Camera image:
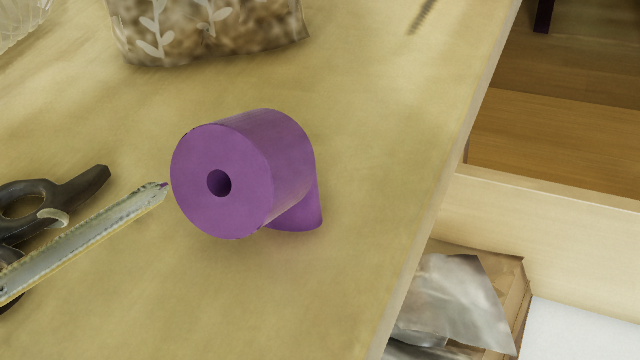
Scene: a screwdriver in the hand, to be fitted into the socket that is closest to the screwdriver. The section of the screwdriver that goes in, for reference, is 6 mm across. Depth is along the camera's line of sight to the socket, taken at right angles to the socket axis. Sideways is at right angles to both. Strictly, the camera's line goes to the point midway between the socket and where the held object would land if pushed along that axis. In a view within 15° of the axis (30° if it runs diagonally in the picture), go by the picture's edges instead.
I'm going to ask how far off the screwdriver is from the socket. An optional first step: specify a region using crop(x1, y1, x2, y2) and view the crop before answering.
crop(20, 60, 270, 310)
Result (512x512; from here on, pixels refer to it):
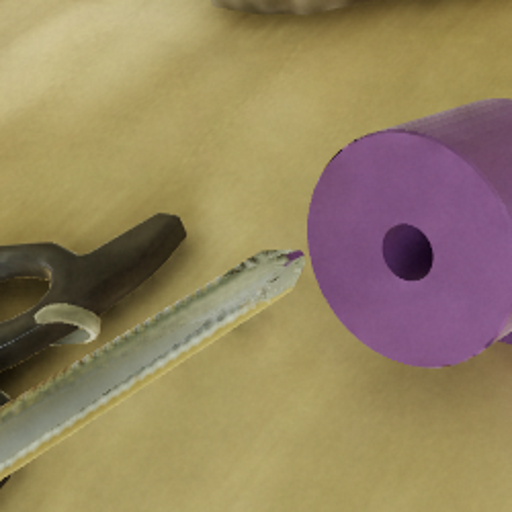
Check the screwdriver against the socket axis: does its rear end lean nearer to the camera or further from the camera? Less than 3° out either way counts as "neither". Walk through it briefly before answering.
If it were straight, the screwdriver would be seen about 41° from end-on
It's seen about 53° from end-on
Its rear end leans 53 - 41 = 12° further from the camera, so its leading end points nearer to the camera
Final answer: Further
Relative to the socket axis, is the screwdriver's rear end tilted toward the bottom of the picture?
Yes
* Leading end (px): [298, 256]
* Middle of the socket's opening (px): [407, 252]
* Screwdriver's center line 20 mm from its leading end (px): [174, 334]
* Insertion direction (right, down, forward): [0.39, -0.26, 0.89]
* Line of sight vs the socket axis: 36°
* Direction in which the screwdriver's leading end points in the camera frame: [0.49, -0.43, 0.76]
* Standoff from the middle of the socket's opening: 19.5 mm
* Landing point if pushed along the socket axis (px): [386, 219]
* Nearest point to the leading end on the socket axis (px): [322, 293]
